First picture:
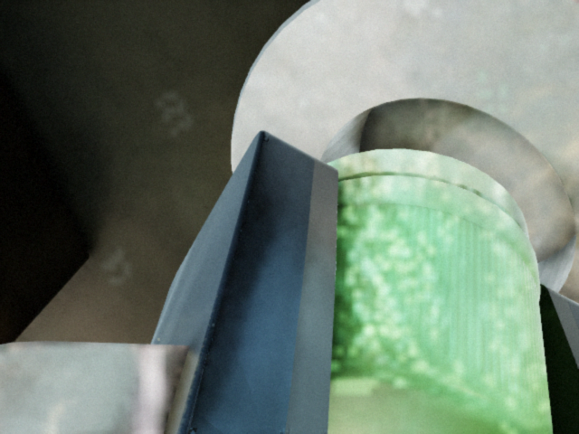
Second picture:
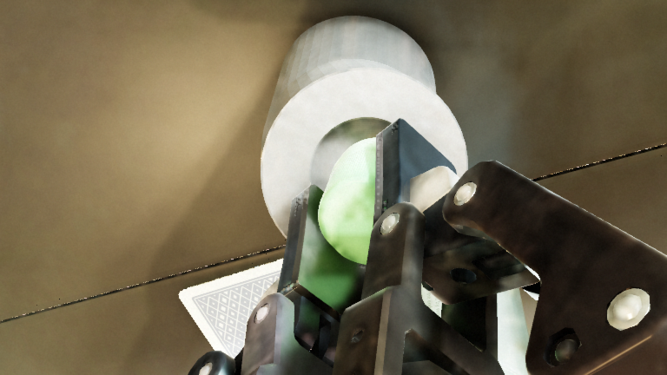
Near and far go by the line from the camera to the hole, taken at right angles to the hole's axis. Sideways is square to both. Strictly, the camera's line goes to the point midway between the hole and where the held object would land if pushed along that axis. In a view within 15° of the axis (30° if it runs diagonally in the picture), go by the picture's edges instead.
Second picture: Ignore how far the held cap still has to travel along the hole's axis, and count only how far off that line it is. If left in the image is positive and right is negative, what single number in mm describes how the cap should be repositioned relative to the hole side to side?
+3.2 mm
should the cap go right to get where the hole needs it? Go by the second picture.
no
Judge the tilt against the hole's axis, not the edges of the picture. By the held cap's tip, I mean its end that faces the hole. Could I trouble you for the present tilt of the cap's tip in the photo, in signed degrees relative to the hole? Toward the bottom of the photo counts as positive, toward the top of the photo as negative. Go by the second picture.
-15°
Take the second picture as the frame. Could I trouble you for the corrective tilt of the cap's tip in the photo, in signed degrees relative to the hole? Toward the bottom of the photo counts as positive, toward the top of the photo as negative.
+15°
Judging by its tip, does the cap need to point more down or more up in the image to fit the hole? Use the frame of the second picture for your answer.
down
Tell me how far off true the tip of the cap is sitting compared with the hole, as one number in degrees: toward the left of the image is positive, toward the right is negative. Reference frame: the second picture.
-16°
